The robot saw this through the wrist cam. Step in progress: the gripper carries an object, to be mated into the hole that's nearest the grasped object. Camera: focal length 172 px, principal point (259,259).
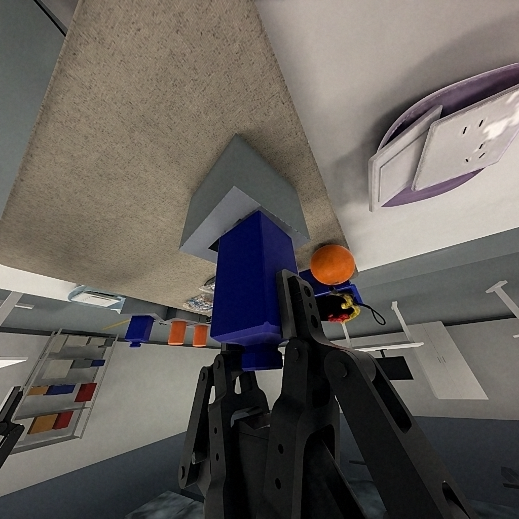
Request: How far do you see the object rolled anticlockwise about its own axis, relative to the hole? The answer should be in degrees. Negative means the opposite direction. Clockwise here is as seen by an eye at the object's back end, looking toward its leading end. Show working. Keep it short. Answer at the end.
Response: Across its leading end, its midline runs from (238,248) to (277,224)
Matched to the hole, that would run from (240,249) to (275,223)
So it's rolled about 6° clockwise
=> -6

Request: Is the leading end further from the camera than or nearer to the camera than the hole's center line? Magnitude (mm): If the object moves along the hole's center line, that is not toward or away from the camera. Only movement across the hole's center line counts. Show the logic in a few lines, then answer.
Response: Leading end at (256,237), hole at (244,245)
Gap along the axis ≈ 3.7 mm
Pushed straight in, it lands at (255,234)
Its miss has a component of 10.8 px nearer to the camera
Scale that way ≈ 0.71 px/mm
Offset = 10.8 / 0.71 = 15.2 mm
=> Nearer, 15.2 mm

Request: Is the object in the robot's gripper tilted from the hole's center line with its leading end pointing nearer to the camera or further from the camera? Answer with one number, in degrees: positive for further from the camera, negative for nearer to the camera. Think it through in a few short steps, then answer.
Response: If it were straight, the object would be seen about 50° from end-on
It's seen about 50° from end-on
Its back end leans 50 - 50 = 0°
=> 0

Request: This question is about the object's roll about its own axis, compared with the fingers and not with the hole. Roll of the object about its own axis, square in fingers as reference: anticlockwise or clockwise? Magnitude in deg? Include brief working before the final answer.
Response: Across its leading end, its midline runs from (238,248) to (277,224)
Square in the fingers, that would run from (239,249) to (275,223)
So it's rolled about 6° clockwise
=> Clockwise, 6°

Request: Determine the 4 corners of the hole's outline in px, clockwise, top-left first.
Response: (207,248), (239,217), (281,243), (248,264)

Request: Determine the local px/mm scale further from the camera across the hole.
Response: 0.7

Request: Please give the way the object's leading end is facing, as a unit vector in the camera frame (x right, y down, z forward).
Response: [-0.05, -0.84, 0.55]

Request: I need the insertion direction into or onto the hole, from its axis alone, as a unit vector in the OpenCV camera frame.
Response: [-0.06, -0.84, 0.54]

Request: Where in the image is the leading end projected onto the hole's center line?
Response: (244,248)

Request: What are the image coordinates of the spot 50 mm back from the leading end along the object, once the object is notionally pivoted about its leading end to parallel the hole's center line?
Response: (259,293)
